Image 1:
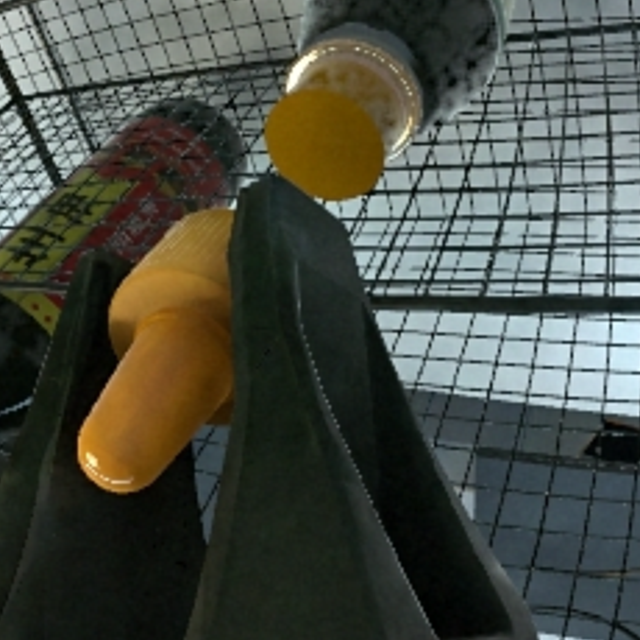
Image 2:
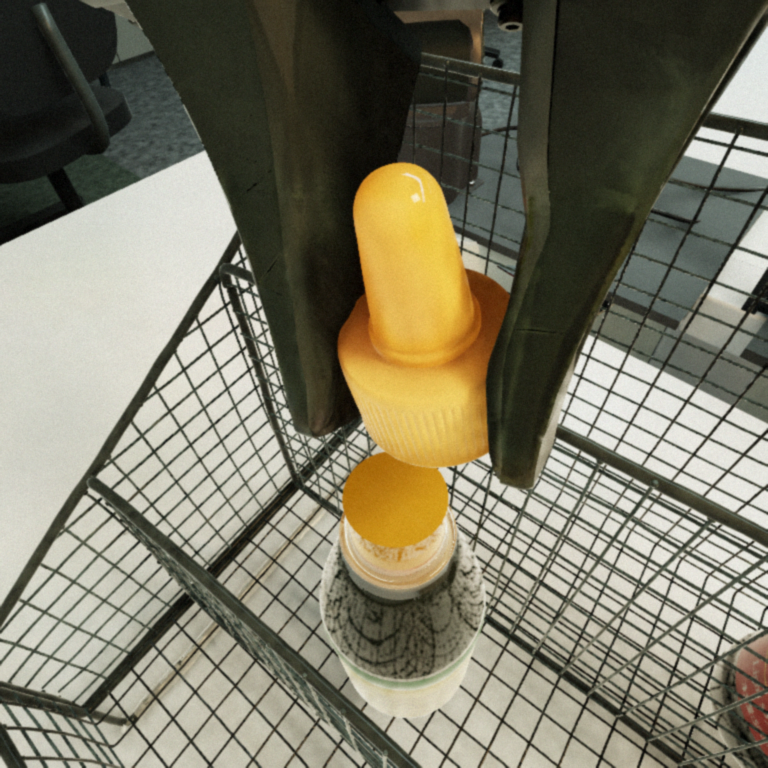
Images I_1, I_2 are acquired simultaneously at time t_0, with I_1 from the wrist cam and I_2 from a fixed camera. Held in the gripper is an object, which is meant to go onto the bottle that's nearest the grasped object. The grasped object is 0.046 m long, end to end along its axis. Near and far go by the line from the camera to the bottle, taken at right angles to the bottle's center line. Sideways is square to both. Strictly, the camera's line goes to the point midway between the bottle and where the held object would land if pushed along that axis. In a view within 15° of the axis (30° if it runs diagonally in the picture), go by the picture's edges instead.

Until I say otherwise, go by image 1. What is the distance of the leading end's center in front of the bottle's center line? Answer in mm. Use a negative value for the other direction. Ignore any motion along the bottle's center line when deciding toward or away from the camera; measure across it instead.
-10.2
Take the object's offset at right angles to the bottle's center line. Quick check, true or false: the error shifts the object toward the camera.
False
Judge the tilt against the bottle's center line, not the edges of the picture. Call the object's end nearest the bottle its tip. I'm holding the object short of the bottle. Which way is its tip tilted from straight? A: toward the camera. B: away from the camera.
B
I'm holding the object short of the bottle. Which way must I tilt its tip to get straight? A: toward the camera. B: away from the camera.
A
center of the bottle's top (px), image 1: (323, 147)
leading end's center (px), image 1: (238, 288)
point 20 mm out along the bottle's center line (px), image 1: (286, 201)
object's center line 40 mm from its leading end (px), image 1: (125, 443)
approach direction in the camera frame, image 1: [0.44, -0.58, 0.69]
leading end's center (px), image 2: (440, 395)
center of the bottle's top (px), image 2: (395, 495)
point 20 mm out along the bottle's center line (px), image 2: (391, 450)
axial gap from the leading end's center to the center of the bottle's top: 34.1 mm
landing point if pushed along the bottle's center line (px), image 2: (435, 483)
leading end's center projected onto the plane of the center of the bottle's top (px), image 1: (306, 184)
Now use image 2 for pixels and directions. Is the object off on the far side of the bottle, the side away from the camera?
Yes
